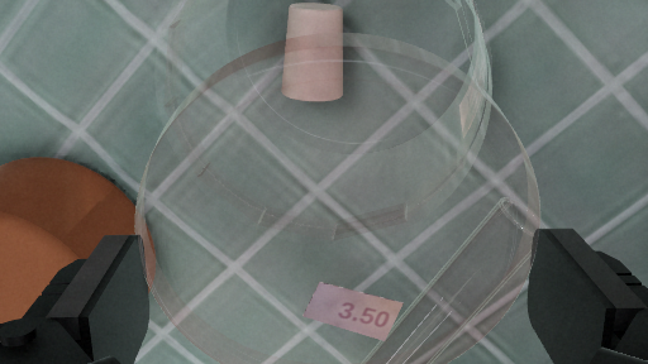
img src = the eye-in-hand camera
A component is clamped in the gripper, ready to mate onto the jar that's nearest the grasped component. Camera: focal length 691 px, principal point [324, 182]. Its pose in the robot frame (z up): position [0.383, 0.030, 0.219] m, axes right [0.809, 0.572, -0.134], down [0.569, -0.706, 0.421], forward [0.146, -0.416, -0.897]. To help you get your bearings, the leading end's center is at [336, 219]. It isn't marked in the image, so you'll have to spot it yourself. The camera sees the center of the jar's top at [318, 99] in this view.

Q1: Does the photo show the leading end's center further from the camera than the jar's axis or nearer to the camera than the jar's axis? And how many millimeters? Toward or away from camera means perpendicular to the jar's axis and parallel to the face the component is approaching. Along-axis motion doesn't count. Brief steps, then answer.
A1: Leading end at [336, 219], jar at [318, 99]
Gap along the axis ≈ 20.2 mm
Pushed straight on, it lands at [346, 180]
Its miss has a component of 68.3 px further from the camera
Scale that way ≈ 3.89 px/mm
Offset = 68.3 / 3.89 = 17.6 mm
So: Further, 17.6 mm
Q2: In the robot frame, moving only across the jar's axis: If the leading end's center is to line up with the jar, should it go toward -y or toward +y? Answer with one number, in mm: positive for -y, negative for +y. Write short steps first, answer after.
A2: Move to the right ≈ -12.6 mm, along [0.95, 0.32, 0.00]
Move further from the camera ≈ -17.6 mm, along [0.32, -0.95, 0.00]
y: -12.6 × 0.32 + -17.6 × -0.95 = 12.7 mm
So: -12.7
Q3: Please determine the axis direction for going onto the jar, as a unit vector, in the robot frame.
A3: [0.00, 0.00, -1.00]
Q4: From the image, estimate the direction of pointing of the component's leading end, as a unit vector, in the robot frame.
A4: [-0.16, -0.05, -0.99]
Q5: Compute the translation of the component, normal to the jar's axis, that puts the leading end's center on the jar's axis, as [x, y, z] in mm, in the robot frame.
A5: [-17.5, 12.7, 0.0]
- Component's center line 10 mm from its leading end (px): [338, 245]
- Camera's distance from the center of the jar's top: 16.1 cm
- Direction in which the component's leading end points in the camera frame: [-0.02, -0.47, 0.88]
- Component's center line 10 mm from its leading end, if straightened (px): [331, 242]
